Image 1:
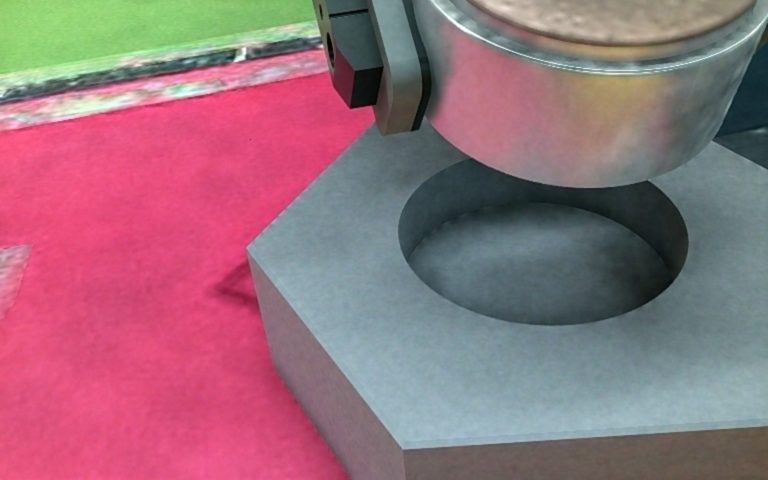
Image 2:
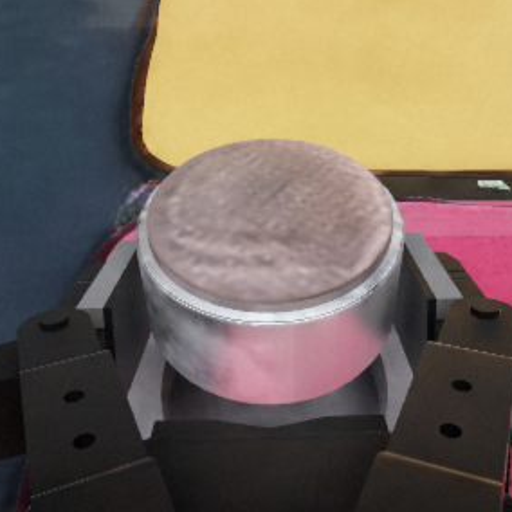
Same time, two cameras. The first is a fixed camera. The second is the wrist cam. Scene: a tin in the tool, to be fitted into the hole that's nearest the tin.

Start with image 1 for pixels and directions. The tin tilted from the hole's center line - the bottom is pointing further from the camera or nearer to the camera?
further
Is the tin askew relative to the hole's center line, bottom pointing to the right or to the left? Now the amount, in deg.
left, 6°
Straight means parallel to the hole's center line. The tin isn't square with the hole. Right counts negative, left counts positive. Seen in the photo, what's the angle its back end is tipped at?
-6°
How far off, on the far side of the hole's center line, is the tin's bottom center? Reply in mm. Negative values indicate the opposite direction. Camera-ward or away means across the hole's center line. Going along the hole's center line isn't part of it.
-4.2
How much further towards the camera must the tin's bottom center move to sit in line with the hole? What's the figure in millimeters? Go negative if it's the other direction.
-4.2
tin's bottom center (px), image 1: (564, 75)
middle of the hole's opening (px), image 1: (539, 225)
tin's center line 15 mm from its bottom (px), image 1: (579, 6)
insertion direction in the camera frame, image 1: [0.07, 0.78, 0.62]
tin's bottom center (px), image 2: (271, 294)
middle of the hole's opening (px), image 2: (274, 379)
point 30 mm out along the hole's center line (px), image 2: (274, 331)
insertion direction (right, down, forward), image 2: [0.00, 0.70, 0.72]
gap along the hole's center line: 39.1 mm
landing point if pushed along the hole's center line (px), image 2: (271, 362)
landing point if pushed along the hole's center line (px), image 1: (551, 237)
